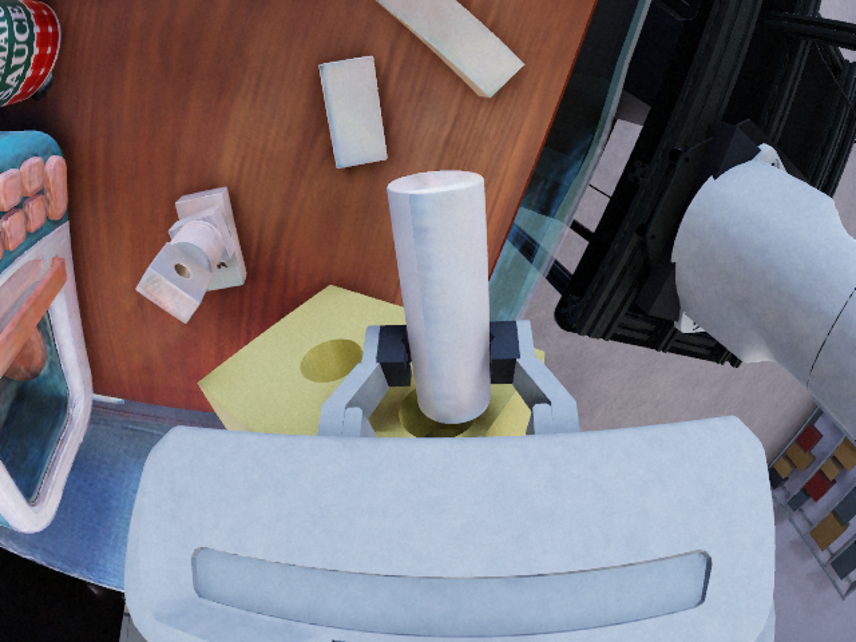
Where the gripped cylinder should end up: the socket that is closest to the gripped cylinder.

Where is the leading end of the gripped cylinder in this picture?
(454, 398)
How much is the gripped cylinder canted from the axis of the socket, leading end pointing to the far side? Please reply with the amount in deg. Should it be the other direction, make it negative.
-4
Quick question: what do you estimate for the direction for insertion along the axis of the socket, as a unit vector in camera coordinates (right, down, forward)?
[0.13, 0.80, 0.58]
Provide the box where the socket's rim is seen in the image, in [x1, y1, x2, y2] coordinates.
[399, 381, 478, 440]
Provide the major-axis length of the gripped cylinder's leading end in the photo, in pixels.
72
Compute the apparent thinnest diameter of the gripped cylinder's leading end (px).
49
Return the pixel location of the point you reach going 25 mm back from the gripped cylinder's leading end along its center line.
(450, 349)
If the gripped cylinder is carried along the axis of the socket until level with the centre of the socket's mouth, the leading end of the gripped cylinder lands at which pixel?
(455, 408)
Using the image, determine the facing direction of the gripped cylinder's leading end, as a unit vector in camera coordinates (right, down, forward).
[0.10, 0.85, 0.52]
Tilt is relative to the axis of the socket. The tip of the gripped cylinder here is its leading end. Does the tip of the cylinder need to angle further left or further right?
Further right
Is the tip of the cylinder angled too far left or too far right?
Too far left
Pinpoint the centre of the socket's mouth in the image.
(438, 409)
